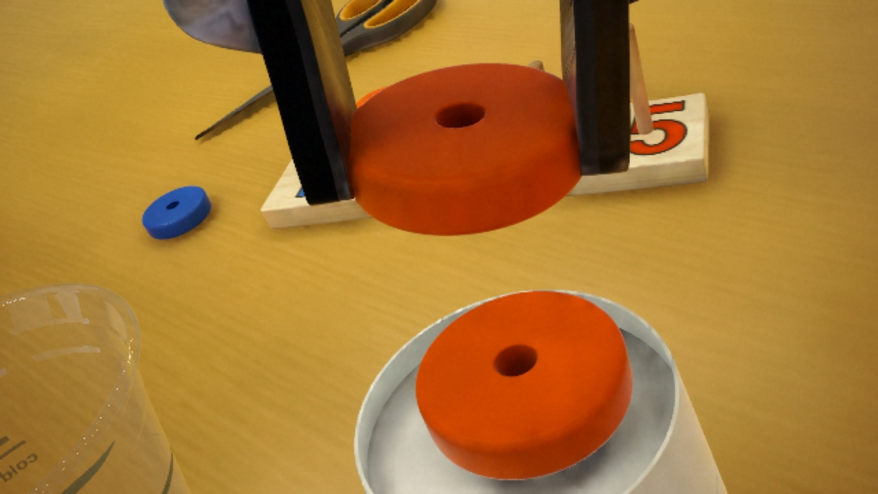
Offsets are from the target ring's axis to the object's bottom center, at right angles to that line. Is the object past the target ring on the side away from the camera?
Yes
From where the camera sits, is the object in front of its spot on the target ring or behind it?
behind
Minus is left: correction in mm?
-3.2 mm
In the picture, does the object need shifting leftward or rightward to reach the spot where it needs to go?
It needs shifting leftward.
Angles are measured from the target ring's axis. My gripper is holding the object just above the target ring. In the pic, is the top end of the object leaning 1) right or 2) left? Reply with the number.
1
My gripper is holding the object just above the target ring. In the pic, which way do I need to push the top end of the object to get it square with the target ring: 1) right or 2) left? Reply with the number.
2
